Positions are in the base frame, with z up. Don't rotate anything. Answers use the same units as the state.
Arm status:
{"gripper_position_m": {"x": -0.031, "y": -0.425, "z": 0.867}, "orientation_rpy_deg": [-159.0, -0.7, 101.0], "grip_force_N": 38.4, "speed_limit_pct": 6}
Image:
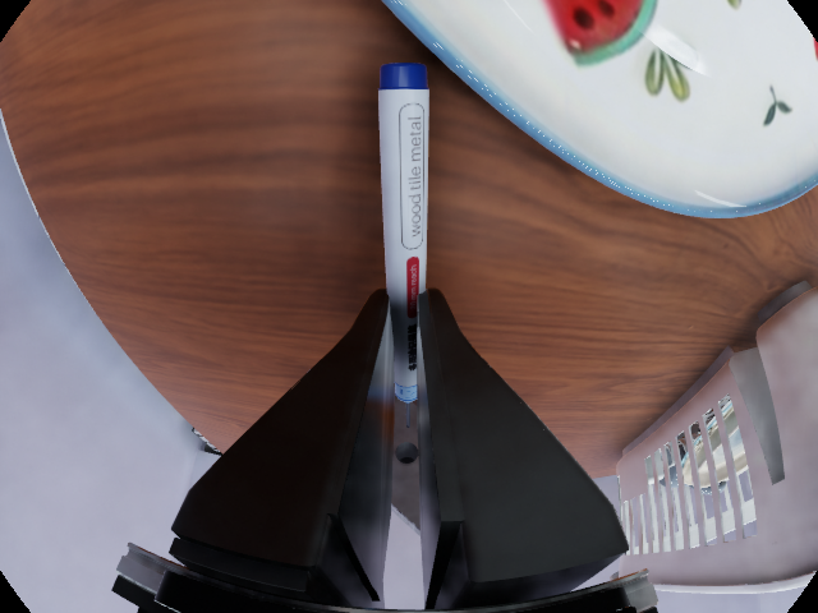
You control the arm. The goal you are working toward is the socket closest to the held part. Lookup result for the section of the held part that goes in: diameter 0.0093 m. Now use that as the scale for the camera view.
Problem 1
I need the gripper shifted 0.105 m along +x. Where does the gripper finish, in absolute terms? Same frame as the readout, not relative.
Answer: {"x": 0.074, "y": -0.425, "z": 0.867}
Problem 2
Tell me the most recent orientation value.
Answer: [-159.0, -0.7, 101.0]
